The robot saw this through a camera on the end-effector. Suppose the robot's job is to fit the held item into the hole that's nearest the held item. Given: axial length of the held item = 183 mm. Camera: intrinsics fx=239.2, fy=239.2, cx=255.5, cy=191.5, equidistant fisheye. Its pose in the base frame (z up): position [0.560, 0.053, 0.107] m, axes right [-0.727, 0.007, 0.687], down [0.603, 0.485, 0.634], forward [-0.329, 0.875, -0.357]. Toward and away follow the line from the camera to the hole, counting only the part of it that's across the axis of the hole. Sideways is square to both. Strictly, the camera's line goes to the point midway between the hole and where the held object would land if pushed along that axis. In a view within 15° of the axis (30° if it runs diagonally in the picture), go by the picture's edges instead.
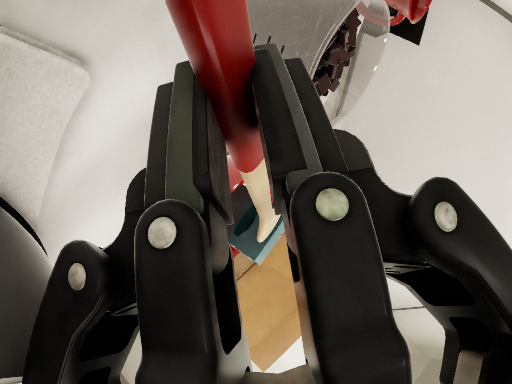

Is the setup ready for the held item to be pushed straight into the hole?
No. Shift the held item 16 mm left and 21 mm away from the camera. Then push it straight in.

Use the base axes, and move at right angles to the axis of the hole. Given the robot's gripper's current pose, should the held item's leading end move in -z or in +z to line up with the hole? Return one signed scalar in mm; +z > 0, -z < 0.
-26

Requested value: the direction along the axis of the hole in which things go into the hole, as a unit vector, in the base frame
[-0.15, 0.99, 0.00]

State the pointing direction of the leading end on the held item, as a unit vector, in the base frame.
[-0.16, 0.99, -0.02]

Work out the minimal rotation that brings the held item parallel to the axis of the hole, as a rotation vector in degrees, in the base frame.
[1, 0, -1]

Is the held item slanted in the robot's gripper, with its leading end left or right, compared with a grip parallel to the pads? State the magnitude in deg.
Right, 1°
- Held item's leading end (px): (270, 229)
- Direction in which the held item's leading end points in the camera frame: [0.11, 0.37, 0.92]
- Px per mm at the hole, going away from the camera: 1.0

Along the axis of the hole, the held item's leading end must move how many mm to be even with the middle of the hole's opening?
Unclear from this far: about 1 to 24 mm. A closer look would settle it.
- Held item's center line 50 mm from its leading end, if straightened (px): (265, 210)
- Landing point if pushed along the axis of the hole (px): (271, 234)
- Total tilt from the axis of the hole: 1°
